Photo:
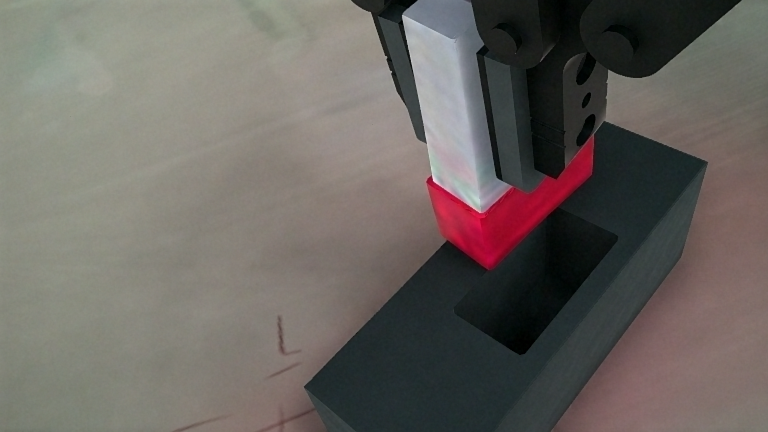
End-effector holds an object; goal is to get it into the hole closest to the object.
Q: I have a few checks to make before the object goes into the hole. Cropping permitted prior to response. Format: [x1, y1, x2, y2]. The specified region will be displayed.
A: [280, 42, 670, 432]
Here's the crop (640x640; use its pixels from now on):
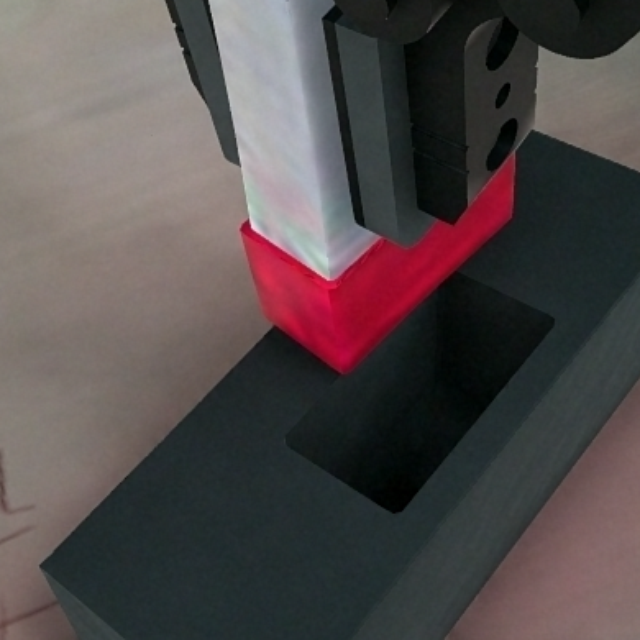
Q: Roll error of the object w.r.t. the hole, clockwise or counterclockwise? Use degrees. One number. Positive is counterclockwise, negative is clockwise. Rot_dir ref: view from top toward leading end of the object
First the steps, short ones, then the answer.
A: Across its leading end, its midline runs from (301, 345) to (469, 189)
Matched to the hole, that would run from (311, 352) to (458, 184)
So it's rolled about 6° clockwise
Answer: -6
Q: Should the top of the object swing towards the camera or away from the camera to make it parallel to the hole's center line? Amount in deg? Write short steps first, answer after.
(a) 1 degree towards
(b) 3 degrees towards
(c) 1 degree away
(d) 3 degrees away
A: If it were straight, the object would be seen about 41° from end-on
It's seen about 38° from end-on
Its top leans 41 - 38 = 3° towards the camera, so its leading end points away from the camera
Answer: d
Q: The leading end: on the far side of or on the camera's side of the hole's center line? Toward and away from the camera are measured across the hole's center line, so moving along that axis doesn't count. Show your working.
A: Leading end at (388, 265), hole at (421, 379)
Gap along the axis ≈ 3.4 mm
Pushed straight in, it lands at (388, 279)
Its miss has a component of 99.4 px away from the camera
Scale that way ≈ 5.31 px/mm
Offset = 99.4 / 5.31 = 18.7 mm
Answer: Far side
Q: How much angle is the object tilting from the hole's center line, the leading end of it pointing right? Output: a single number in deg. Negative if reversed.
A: 3
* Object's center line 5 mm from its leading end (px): (385, 244)
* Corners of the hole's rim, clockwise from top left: (442, 263), (559, 320), (397, 517), (279, 441)
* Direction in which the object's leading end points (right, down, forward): [0.22, 0.60, 0.77]
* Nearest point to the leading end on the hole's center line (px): (422, 365)
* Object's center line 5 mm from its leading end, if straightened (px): (387, 242)
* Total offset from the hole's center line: 19.3 mm
